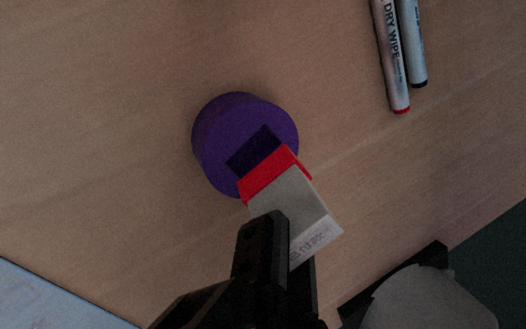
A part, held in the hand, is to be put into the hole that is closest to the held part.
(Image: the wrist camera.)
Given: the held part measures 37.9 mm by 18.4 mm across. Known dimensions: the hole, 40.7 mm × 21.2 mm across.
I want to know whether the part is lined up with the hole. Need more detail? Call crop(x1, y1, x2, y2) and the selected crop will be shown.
crop(170, 90, 380, 300)
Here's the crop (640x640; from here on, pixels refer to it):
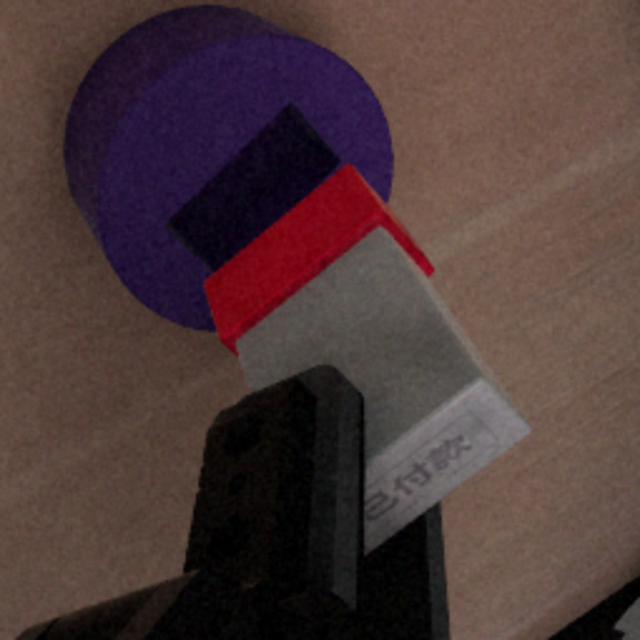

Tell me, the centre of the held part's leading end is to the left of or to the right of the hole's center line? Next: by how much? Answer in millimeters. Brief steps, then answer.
Leading end at [301, 250], hole at [254, 192]
Gap along the axis ≈ 34.9 mm
Pushed straight in, it lands at [240, 191]
Its miss has a component of 14.9 px left
Scale that way ≈ 4.06 px/mm
Offset = 14.9 / 4.06 = 3.7 mm
Answer: 3.7 mm left

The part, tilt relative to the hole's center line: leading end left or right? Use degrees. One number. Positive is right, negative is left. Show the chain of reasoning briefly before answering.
Leading end at [301, 250]
50 mm back along its center line: [378, 406]
If it were straight, that would be at [431, 375]
The difference has a component of 50.1 px left
At about 5.78 px/mm, that's 50.1 / 5.78 = 8.7 mm
Its back end leans asin(8.7 / 50) = 10° that way, so its leading end points right
Answer: 10

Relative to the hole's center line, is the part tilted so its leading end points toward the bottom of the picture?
no

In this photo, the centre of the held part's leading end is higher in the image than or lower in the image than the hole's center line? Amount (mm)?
0.8 mm higher

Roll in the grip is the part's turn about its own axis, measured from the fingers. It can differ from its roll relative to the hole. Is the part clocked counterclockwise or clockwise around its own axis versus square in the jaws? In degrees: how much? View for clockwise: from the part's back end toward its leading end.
1° counterclockwise

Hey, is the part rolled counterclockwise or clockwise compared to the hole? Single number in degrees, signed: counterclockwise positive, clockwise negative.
1

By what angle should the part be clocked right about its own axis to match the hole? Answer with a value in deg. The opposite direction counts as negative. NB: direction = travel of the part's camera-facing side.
1

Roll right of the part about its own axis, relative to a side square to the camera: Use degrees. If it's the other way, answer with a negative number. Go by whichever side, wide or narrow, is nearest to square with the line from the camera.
-16
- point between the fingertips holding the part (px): [331, 469]
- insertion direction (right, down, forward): [-0.39, -0.37, 0.84]
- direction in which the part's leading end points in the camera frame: [-0.22, -0.47, 0.85]
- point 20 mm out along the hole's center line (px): [288, 224]
